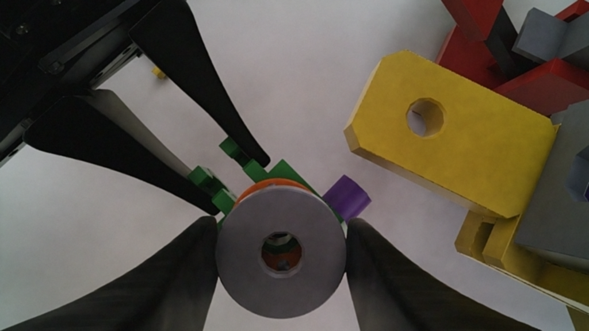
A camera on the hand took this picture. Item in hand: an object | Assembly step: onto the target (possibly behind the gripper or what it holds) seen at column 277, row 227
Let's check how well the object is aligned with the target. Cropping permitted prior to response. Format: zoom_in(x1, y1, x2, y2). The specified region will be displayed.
zoom_in(190, 81, 440, 331)
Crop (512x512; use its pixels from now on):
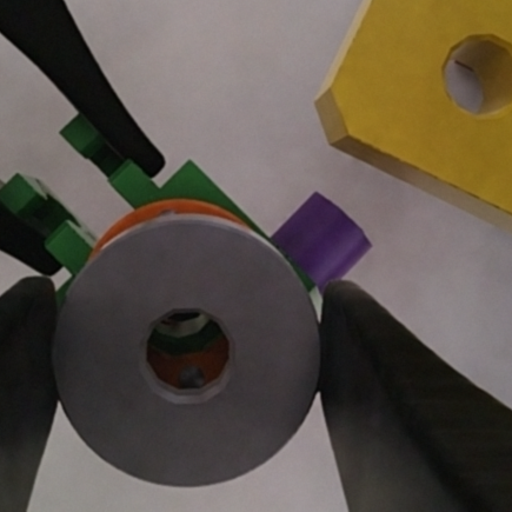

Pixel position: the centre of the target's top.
(180, 299)

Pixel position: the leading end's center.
(188, 337)

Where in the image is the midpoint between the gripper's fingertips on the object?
(188, 319)

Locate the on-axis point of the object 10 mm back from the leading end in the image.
(187, 355)

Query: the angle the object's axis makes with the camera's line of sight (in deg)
17°

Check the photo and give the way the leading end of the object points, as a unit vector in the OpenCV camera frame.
[-0.02, -0.05, 1.00]

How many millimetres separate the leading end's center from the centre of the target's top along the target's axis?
Hard to tell from nearly end-on: roughly 0 to 12 mm. A look from the side would help.

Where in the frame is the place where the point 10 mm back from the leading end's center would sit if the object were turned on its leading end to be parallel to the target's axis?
(187, 347)

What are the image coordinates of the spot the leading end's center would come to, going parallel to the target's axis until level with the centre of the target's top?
(188, 333)

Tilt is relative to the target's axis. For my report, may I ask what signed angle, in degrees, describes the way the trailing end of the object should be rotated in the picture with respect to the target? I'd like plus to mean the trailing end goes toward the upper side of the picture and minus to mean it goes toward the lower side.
+8°

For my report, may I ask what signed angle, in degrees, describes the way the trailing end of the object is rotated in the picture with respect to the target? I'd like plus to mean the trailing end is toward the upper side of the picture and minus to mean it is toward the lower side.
-8°

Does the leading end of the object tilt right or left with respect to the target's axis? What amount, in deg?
0°

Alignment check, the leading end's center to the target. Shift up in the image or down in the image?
Up
